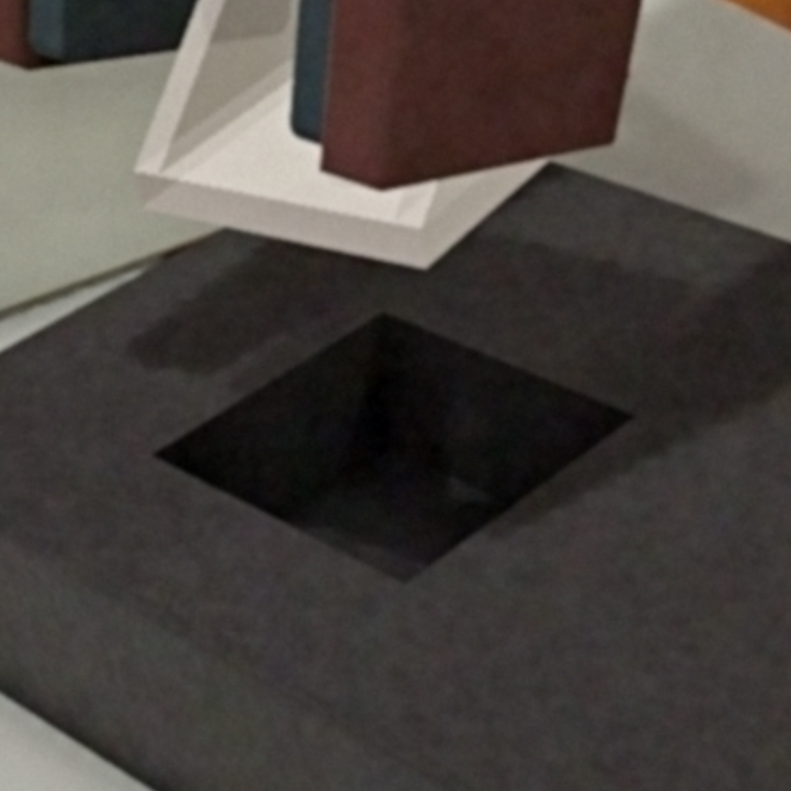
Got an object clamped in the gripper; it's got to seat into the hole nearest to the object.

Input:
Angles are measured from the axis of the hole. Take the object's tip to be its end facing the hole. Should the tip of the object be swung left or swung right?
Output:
It should be swung left.
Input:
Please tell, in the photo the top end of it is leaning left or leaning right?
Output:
left
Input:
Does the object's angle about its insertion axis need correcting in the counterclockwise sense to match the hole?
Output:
No.
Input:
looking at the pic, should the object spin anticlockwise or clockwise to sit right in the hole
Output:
clockwise
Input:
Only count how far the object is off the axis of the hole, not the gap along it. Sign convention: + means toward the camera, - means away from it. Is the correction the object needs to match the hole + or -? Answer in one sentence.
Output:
The correction is +.
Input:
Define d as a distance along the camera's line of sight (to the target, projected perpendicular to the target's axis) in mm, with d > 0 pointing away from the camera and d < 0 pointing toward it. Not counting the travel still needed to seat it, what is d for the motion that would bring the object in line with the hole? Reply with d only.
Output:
-7
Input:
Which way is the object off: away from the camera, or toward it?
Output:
away
